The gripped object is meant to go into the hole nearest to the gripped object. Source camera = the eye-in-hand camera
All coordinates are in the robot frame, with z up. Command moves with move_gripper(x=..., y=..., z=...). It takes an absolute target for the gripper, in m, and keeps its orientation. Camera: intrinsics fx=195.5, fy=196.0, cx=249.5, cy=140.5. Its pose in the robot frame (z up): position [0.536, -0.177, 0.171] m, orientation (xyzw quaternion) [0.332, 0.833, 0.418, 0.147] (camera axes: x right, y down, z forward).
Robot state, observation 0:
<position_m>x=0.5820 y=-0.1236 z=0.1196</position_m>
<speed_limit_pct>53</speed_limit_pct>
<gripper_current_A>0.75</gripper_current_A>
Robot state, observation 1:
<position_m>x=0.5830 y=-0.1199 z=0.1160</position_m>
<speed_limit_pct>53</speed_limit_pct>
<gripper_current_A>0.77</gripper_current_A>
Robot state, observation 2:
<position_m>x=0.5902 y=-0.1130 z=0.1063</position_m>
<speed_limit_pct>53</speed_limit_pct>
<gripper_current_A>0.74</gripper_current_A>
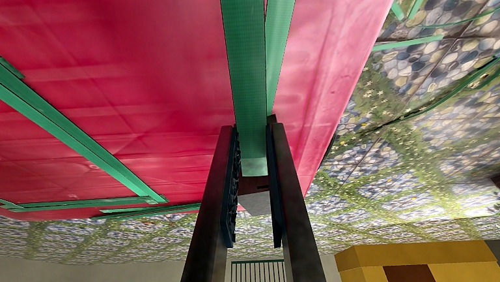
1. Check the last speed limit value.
53%
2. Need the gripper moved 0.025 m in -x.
move_gripper(x=0.5652, y=-0.1130, z=0.1063)
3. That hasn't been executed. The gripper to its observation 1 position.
move_gripper(x=0.5830, y=-0.1199, z=0.1160)
